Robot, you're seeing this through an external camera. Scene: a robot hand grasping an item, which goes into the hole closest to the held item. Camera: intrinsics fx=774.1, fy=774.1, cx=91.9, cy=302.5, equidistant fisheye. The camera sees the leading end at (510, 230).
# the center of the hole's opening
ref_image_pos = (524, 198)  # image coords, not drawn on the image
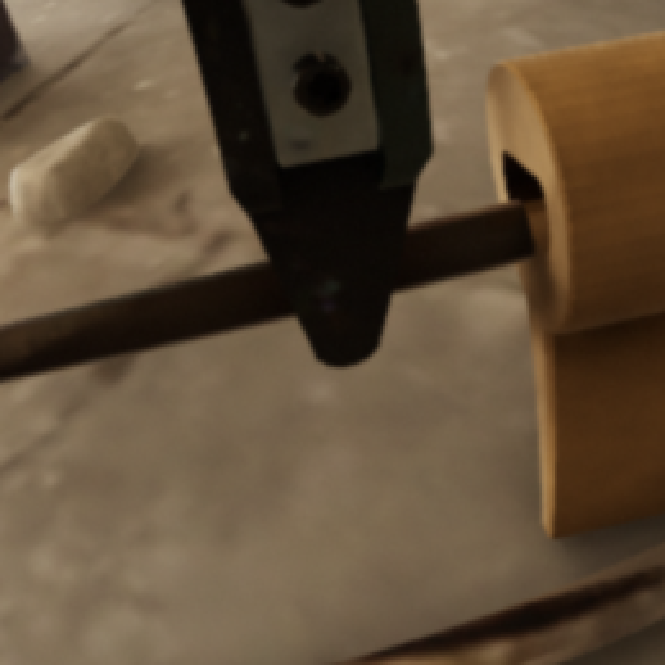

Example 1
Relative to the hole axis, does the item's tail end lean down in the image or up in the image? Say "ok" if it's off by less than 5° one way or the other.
ok

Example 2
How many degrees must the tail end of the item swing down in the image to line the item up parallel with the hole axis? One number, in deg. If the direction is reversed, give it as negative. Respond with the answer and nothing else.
-2

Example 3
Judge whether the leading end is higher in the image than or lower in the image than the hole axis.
Lower

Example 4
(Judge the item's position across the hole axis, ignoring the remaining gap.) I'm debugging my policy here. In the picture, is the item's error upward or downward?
Downward

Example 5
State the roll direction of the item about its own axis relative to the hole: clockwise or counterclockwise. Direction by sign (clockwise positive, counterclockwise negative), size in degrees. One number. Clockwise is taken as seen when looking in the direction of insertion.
-19

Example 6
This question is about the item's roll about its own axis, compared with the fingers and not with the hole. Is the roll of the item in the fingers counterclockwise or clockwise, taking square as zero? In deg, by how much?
Counterclockwise, 34°

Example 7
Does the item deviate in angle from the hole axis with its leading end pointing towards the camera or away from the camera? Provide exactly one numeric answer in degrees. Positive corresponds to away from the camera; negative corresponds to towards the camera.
5

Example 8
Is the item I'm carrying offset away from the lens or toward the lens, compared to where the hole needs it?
It's offset away from the lens.

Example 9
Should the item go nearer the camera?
Yes

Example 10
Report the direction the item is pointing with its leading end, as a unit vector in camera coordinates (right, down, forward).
[0.94, -0.23, -0.26]

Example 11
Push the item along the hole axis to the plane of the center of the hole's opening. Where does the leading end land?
(526, 227)
